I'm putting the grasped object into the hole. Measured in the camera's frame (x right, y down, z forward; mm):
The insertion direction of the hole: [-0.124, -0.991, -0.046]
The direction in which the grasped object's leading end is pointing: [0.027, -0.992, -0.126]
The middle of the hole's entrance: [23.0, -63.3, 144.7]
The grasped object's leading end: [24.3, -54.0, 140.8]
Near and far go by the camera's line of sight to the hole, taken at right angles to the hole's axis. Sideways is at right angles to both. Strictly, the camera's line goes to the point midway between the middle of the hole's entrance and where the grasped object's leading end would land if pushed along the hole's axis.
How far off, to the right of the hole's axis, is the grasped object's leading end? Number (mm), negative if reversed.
1.0
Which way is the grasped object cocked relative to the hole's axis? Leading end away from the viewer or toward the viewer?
toward
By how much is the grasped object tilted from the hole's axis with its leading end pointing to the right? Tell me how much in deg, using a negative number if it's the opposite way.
9
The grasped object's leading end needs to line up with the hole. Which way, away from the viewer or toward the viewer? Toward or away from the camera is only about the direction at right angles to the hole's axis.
away
